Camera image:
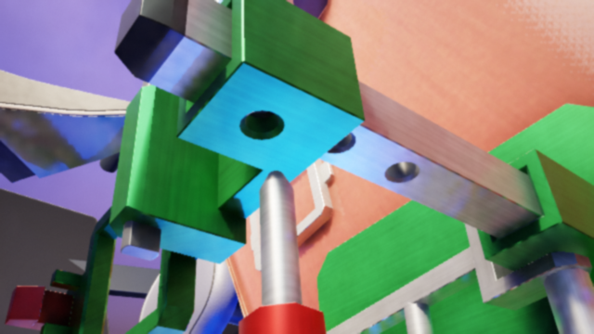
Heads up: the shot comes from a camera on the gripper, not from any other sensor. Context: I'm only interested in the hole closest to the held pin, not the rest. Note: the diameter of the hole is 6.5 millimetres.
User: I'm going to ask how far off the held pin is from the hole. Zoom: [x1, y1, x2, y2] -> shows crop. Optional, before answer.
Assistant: [100, 44, 390, 334]
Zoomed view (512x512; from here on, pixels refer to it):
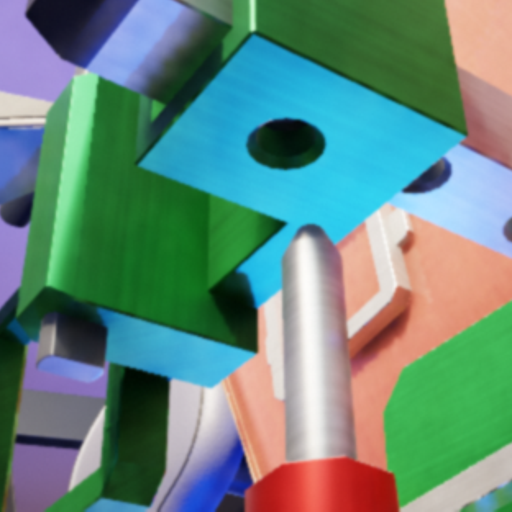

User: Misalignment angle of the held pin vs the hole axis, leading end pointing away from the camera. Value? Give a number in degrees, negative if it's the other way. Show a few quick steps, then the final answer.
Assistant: Leading end at (310, 231)
20 mm back along its center line: (318, 400)
If it were straight, that would be at (320, 412)
The difference has a component of 11.4 px towards the camera
At about 5.03 px/mm, that's 11.4 / 5.03 = 2.3 mm
Its rear end leans asin(2.3 / 20) = 7° that way, so its leading end points away from the camera
Answer: +7

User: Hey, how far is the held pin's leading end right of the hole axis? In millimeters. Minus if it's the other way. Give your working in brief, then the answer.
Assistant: Leading end at (310, 231), hole at (286, 143)
Gap along the axis ≈ 12.3 mm
Pushed straight in, it lands at (305, 139)
Its miss has a component of 19.3 px right
Scale that way ≈ 9.28 px/mm
Offset = 19.3 / 9.28 = 2.1 mm
Answer: +2.1

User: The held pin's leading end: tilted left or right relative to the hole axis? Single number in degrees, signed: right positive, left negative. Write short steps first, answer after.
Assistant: Leading end at (310, 231)
20 mm back along its center line: (318, 400)
If it were straight, that would be at (320, 412)
The difference has a component of 1.2 px left
At about 11.33 px/mm, that's 1.2 / 11.33 = 0.1 mm
Its rear end leans asin(0.1 / 20) = 0° that way
Answer: 0

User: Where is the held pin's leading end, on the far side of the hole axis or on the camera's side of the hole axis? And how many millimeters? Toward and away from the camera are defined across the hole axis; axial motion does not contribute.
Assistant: 0.6 mm to the camera's side
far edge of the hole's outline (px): (287, 163)
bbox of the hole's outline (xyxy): [254, 122, 317, 163]
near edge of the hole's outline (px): (284, 121)
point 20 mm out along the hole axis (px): (292, 300)
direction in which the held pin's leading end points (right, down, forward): [-0.06, -0.73, 0.68]
